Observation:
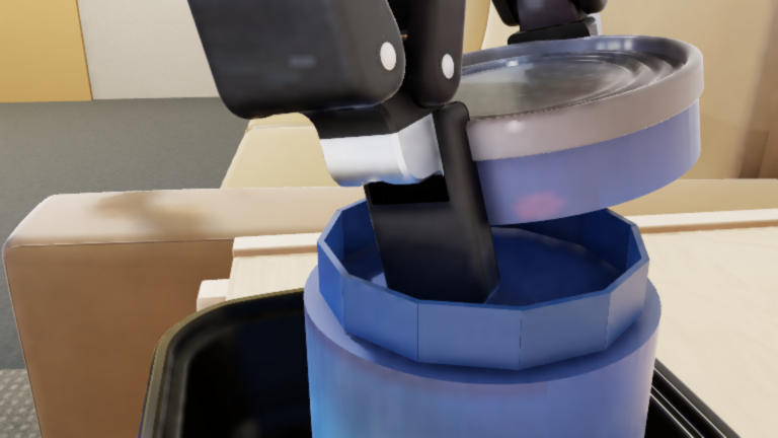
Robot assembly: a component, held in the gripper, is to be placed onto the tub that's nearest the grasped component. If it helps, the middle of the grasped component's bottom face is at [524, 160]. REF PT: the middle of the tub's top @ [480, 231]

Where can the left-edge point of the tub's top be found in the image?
[323, 223]

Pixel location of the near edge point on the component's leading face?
[526, 223]

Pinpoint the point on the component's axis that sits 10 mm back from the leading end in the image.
[519, 117]

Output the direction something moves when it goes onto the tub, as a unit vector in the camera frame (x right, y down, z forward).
[0.01, 0.93, 0.38]

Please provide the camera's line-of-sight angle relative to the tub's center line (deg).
67°

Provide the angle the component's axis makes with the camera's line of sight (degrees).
72°

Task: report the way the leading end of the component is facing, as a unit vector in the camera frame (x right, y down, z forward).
[0.18, 0.92, 0.36]

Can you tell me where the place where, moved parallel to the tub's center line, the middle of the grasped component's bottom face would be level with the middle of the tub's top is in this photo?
[522, 197]

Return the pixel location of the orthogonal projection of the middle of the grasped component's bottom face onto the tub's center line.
[482, 191]

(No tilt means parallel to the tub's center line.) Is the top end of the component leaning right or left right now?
Left

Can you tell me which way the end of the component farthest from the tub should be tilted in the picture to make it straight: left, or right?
Right

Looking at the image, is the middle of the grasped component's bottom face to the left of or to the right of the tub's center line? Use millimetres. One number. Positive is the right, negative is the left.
8

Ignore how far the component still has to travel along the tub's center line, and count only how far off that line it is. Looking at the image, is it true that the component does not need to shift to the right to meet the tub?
Yes

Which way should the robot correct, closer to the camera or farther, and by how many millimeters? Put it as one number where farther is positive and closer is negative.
-22 mm

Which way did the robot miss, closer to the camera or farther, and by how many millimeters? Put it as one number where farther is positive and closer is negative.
+22 mm
